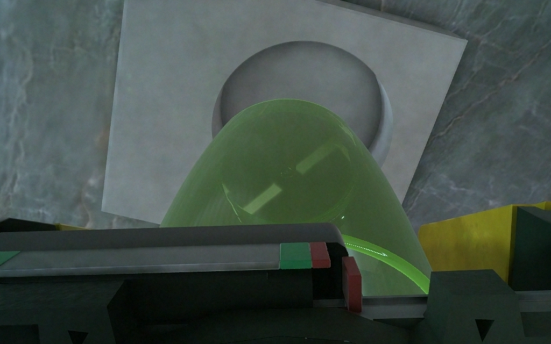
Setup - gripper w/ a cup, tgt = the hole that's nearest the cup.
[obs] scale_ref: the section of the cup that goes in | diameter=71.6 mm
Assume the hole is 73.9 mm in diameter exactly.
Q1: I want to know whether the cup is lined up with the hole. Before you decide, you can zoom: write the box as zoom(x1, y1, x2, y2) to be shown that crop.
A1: zoom(160, 0, 500, 340)
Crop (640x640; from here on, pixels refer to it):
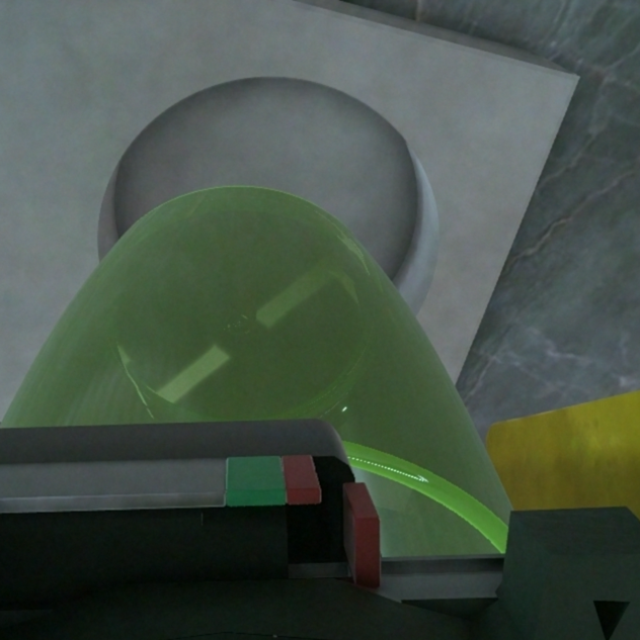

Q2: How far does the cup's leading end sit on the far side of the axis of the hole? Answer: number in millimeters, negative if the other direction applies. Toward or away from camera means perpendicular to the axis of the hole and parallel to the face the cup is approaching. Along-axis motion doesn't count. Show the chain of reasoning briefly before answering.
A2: Leading end at [238, 314], hole at [267, 249]
Gap along the axis ≈ 8.4 mm
Pushed straight in, it lands at [238, 299]
Its miss has a component of 49.1 px away from the camera
Scale that way ≈ 4.23 px/mm
Offset = 49.1 / 4.23 = 11.6 mm
So: 11.6

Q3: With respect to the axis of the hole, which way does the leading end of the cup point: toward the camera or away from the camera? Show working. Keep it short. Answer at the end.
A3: Leading end at [238, 314]
30 mm back along its center line: [237, 400]
If it were straight, that would be at [236, 380]
The difference has a component of 20.3 px away from the camera
At about 4.72 px/mm, that's 20.3 / 4.72 = 4.3 mm
Its back end leans asin(4.3 / 30) = 8° that way, so its leading end points toward the camera
So: Toward

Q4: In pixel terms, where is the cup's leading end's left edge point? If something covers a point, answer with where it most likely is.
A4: [96, 316]

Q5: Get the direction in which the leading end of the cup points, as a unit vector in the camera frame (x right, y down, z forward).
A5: [0.02, -0.54, 0.84]

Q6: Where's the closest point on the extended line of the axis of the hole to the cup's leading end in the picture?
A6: [267, 263]

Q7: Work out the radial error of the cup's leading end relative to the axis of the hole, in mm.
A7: 13.3 mm
